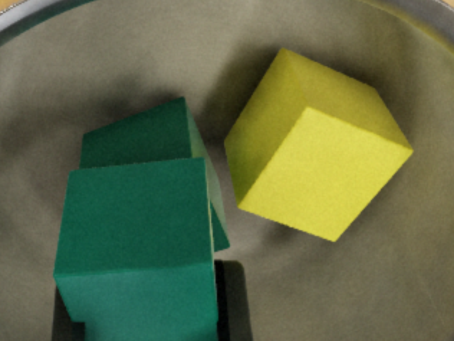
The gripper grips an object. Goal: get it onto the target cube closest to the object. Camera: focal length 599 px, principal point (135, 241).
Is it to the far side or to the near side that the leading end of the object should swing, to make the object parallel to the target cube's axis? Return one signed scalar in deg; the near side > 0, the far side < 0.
-6
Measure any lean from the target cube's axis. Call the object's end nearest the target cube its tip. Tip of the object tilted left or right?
Right
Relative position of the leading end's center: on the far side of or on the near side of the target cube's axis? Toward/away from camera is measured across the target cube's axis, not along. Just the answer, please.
Near side
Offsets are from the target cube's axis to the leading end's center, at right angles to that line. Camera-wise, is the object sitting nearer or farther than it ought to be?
nearer
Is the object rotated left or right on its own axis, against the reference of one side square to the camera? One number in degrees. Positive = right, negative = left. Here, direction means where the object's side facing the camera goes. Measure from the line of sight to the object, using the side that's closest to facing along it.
-10
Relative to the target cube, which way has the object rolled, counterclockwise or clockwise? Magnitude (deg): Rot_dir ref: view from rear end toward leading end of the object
14° clockwise
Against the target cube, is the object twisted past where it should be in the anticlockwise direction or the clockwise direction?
clockwise
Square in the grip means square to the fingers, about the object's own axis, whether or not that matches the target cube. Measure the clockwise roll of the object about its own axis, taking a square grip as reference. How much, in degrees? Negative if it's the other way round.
-7
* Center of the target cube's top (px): (155, 225)
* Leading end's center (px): (145, 210)
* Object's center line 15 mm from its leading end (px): (144, 260)
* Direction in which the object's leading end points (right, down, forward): [0.03, -0.75, 0.67]
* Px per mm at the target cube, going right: 4.1
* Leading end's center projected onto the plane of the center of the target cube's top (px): (145, 201)
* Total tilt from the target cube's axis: 6°
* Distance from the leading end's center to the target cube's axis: 7.6 mm
